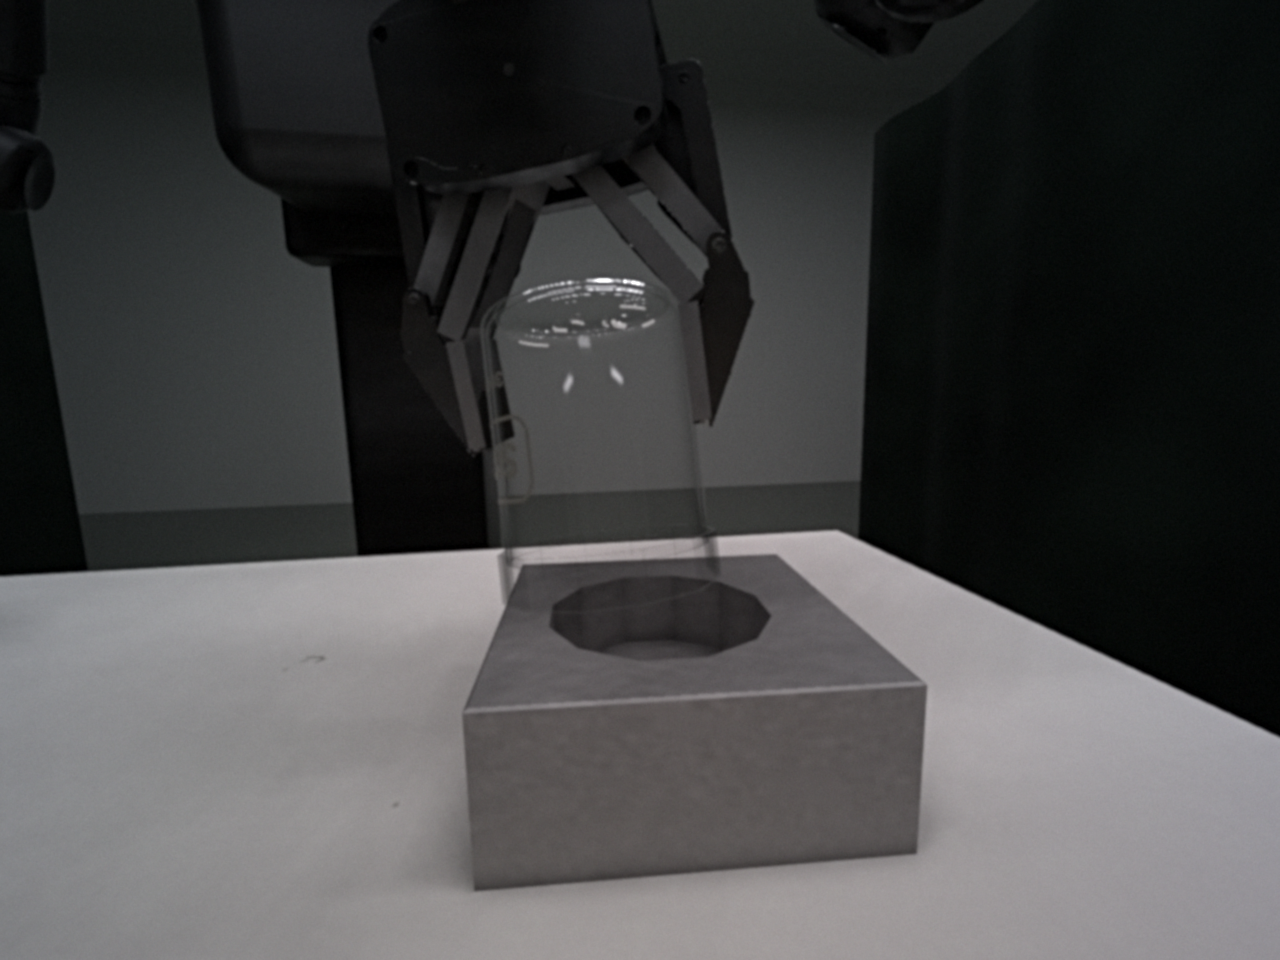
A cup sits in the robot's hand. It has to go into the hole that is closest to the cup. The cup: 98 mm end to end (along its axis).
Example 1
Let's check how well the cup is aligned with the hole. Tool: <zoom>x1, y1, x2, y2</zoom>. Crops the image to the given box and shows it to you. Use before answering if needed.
<zoom>410, 240, 940, 770</zoom>
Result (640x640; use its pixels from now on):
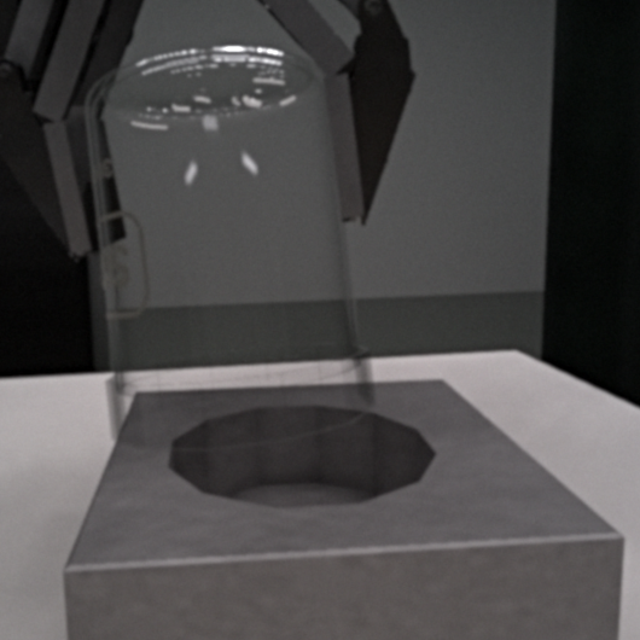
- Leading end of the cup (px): (244, 416)
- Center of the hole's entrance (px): (300, 446)
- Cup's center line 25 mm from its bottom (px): (235, 332)
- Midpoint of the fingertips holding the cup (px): (228, 255)
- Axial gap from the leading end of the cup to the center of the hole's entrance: 8.4 mm
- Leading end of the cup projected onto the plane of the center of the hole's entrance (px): (245, 444)
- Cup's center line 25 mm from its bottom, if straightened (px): (242, 333)
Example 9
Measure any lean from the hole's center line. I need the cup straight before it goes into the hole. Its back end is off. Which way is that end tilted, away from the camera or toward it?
Away from the camera.
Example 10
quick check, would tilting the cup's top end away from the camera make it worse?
yes
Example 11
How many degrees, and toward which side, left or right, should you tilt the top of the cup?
5 degrees, right
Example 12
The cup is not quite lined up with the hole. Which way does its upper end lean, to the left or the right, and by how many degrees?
To the left, 5°
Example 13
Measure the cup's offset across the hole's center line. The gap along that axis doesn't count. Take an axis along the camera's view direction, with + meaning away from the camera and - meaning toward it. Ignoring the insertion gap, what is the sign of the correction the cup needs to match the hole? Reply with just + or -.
-
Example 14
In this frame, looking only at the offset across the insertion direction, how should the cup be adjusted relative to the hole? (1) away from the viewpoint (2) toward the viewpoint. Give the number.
2
